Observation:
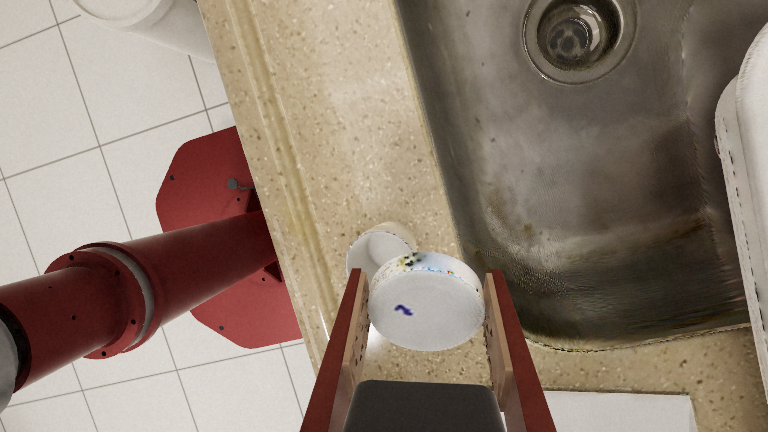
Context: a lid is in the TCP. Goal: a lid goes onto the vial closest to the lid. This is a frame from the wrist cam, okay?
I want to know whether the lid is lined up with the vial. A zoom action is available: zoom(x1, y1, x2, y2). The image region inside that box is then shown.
zoom(320, 120, 610, 410)
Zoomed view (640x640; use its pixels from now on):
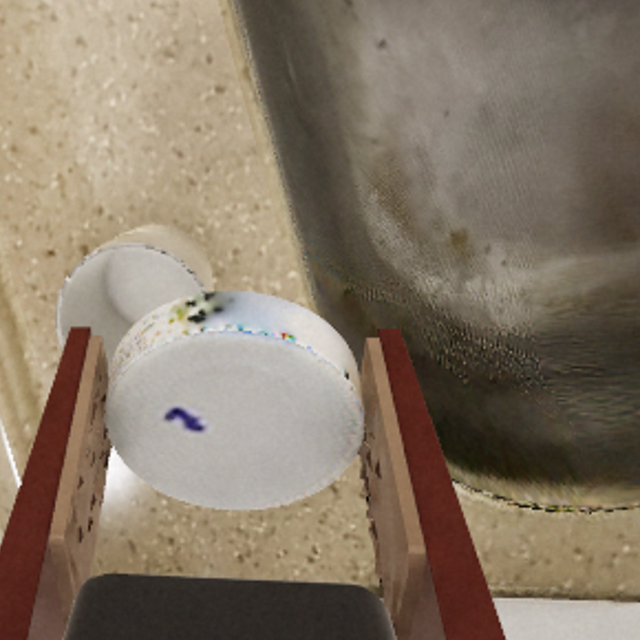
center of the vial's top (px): [133, 321]
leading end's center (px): [232, 385]
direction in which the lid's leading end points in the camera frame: [0.09, -0.54, 0.84]
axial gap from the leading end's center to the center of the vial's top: 53.1 mm
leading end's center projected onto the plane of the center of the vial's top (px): [236, 310]
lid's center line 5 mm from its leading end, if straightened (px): [232, 395]
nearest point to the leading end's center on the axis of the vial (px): [91, 398]

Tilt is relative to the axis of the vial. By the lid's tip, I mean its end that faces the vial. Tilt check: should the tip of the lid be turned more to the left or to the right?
right

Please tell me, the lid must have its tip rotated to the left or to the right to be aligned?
To the right.

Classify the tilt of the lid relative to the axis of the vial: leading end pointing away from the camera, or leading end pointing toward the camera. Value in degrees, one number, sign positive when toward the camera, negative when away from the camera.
24

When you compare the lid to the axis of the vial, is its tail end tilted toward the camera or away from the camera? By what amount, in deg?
24° away

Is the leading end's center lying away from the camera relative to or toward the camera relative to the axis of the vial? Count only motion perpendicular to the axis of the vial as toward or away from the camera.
toward

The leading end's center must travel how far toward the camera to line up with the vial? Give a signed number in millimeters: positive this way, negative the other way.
-10.3

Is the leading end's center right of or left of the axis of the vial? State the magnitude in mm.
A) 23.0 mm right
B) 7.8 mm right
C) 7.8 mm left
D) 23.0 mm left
A

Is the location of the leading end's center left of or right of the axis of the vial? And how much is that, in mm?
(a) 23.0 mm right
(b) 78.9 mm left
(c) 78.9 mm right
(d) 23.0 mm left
a
